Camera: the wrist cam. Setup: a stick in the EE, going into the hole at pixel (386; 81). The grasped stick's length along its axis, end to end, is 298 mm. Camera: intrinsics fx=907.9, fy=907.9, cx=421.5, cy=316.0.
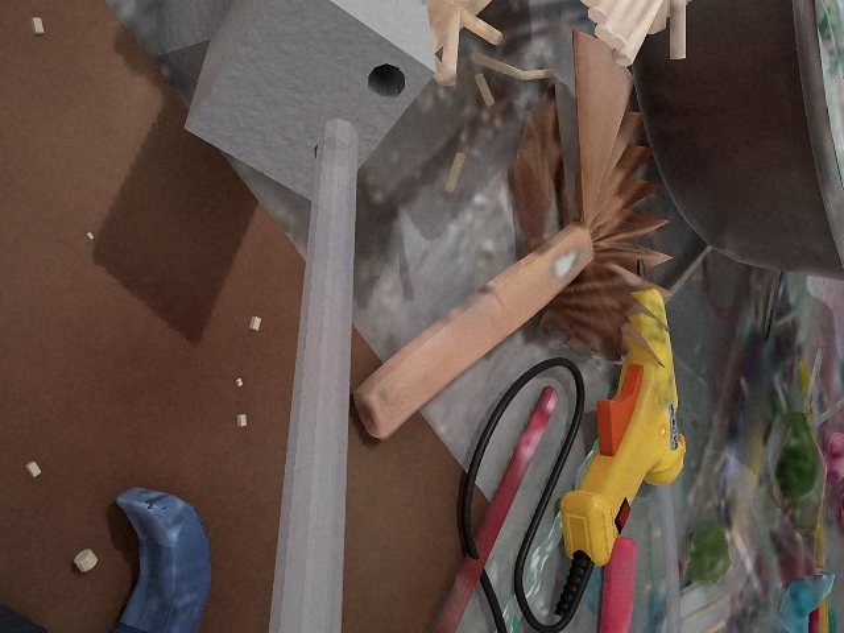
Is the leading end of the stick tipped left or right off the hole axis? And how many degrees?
right, 0.9°

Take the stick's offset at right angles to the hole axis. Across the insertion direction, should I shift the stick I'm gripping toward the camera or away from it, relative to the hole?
I should shift it away from the camera.

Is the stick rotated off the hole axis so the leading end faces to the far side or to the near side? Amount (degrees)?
near side, 0.2°
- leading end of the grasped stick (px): (338, 135)
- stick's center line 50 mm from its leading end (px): (326, 317)
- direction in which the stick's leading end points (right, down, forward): [-0.04, -0.65, 0.76]
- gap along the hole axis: 30 mm
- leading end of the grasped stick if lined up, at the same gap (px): (390, 157)
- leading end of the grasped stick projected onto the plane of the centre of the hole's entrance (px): (341, 61)
